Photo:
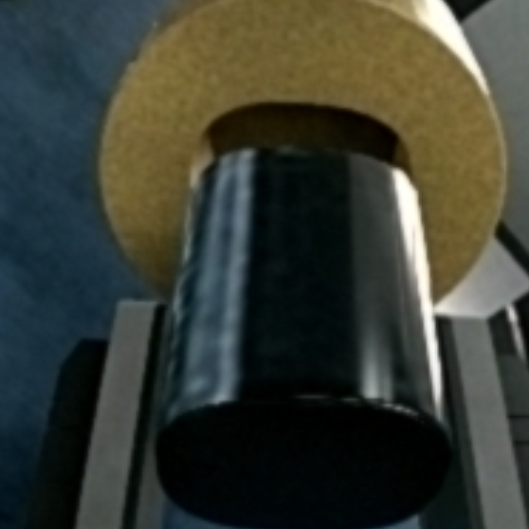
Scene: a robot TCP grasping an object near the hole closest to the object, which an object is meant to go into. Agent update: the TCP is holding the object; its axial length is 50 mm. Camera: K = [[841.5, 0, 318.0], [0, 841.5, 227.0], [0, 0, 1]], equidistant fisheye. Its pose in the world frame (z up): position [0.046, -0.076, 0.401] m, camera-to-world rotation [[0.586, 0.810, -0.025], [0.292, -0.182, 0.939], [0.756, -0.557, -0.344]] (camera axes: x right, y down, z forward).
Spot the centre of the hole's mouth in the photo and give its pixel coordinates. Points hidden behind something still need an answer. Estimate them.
(300, 188)
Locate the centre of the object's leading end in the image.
(301, 224)
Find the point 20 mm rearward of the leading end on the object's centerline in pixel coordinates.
(301, 310)
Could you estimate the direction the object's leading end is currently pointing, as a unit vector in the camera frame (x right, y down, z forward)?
[-0.02, -0.64, 0.76]
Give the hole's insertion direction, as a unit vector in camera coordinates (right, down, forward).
[0.01, -0.52, 0.85]
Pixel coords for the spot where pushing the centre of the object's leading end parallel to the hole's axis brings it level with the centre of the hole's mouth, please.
(303, 186)
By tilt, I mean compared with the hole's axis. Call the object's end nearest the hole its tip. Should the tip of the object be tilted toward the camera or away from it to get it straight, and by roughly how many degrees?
Away from the camera, 9°
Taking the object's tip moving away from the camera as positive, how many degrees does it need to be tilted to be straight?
9°
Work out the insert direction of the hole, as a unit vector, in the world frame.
[-0.44, 0.90, 0.00]
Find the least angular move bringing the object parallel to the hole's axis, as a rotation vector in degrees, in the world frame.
[-4, -2, -8]
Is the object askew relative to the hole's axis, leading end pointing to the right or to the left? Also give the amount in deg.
2 degrees left
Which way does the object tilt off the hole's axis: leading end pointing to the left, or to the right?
left
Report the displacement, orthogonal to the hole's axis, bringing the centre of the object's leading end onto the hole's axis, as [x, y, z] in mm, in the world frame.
[0.1, 0.0, -0.7]
